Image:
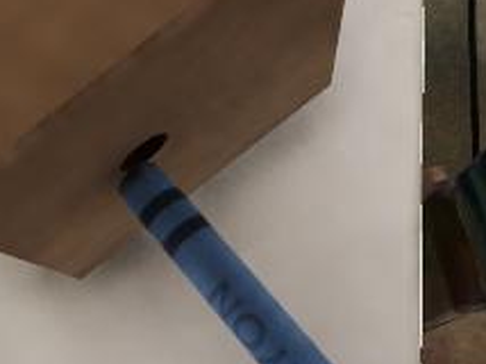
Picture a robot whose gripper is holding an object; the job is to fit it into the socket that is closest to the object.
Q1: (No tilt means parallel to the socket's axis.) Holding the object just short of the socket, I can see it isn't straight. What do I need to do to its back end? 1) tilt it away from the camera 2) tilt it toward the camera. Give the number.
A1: 1

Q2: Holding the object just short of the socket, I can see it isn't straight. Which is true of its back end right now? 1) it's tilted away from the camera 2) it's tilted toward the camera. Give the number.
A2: 2

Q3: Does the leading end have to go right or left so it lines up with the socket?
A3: right

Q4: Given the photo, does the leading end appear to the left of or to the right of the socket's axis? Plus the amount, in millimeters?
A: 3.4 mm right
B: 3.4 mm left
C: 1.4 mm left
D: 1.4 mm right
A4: B

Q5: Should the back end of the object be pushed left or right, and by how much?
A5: Left, 3°

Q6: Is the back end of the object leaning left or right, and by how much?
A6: Right, 3°
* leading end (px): [135, 177]
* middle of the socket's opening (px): [144, 152]
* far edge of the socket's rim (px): [148, 159]
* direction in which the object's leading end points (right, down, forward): [-0.62, -0.72, 0.33]
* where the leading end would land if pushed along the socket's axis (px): [126, 165]
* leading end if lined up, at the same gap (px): [153, 164]
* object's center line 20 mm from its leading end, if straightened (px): [215, 280]
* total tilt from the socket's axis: 11°
